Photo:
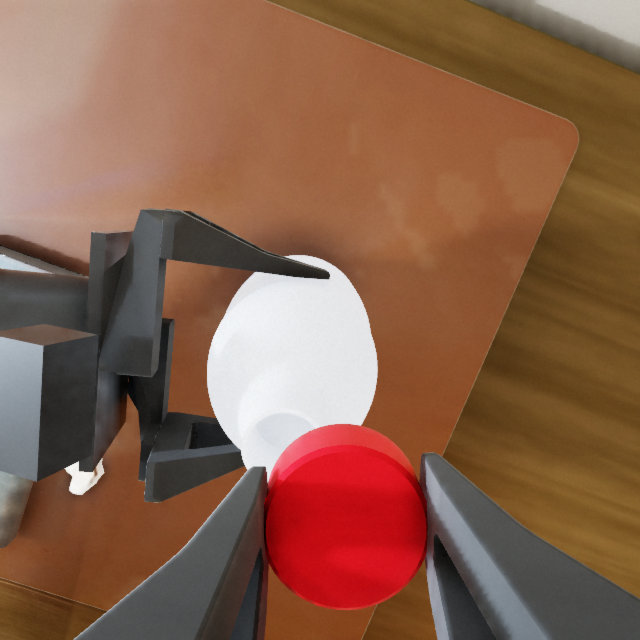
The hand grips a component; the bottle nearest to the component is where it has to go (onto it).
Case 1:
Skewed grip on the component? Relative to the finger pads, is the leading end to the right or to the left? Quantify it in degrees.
0°
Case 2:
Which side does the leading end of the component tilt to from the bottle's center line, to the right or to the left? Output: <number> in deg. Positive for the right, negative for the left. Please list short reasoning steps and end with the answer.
Leading end at (342, 498)
10 mm back along its center line: (344, 518)
If it were straight, that would be at (345, 522)
The difference has a component of 0.8 px to the left
At about 5.34 px/mm, that's 0.8 / 5.34 = 0.1 mm
Its tail end leans asin(0.1 / 10) = 1° that way, so its leading end points to the right
Answer: +1
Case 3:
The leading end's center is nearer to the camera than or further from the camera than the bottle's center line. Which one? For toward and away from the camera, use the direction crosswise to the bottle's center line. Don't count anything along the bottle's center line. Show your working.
Leading end at (342, 498), bottle at (283, 449)
Gap along the axis ≈ 49.3 mm
Pushed straight on, it lands at (333, 418)
Its miss has a component of 30.7 px nearer to the camera
Scale that way ≈ 3.31 px/mm
Offset = 30.7 / 3.31 = 9.3 mm
Answer: nearer
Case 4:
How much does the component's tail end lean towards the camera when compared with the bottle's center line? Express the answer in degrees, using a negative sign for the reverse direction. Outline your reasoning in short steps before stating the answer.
If it were straight, the component would be seen about 26° from end-on
It's seen about 21° from end-on
Its tail end leans 26 - 21 = 5° nearer to the camera, so its leading end points further from the camera
Answer: +5
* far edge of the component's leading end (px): (341, 571)
